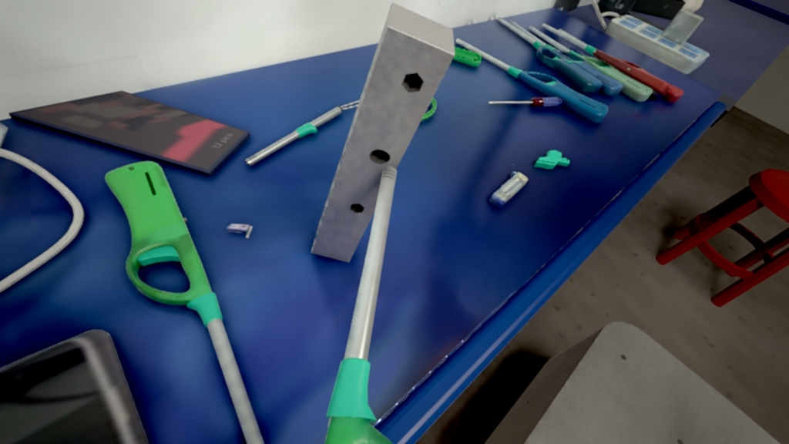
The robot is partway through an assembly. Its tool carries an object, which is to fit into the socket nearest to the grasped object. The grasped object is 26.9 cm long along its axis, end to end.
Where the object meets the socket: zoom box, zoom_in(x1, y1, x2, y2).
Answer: zoom_in(330, 120, 430, 220)
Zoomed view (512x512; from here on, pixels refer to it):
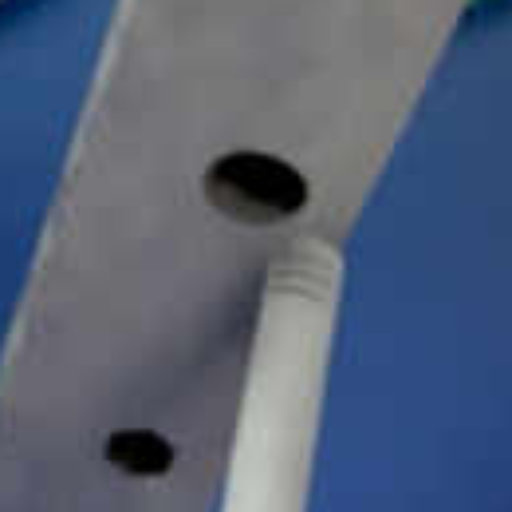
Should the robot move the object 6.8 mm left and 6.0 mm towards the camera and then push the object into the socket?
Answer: Yes. It's already straight, so go ahead.
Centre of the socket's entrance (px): (256, 188)
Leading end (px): (308, 254)
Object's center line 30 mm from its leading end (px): (281, 456)
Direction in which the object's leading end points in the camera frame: [0.09, -0.78, 0.62]
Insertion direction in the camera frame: [0.07, -0.77, 0.64]
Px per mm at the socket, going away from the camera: 7.1
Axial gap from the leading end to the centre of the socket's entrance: 2.9 mm
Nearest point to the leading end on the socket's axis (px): (254, 205)
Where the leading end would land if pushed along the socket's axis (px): (310, 237)
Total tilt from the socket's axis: 2 degrees
